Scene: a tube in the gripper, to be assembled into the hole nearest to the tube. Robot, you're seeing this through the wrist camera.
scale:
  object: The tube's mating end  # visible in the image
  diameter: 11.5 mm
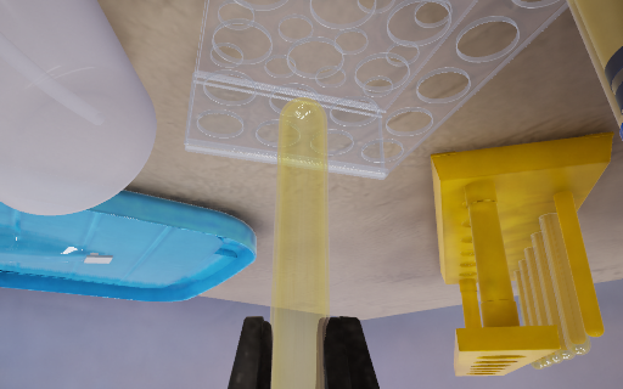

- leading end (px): (303, 101)
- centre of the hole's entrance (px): (315, 61)
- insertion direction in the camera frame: [0.00, -0.92, 0.40]
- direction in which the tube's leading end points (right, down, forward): [0.01, -0.91, 0.42]
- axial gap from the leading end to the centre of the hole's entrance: 10.6 mm
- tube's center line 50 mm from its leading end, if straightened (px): (301, 311)
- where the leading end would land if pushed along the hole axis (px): (303, 66)
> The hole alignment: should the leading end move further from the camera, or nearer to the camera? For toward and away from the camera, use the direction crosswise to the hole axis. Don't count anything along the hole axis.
nearer
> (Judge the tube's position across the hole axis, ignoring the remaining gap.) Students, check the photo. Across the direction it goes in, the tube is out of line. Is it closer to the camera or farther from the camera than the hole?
Farther
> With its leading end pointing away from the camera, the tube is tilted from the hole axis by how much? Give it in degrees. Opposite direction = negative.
1
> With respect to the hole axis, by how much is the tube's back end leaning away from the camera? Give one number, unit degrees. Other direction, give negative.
-1
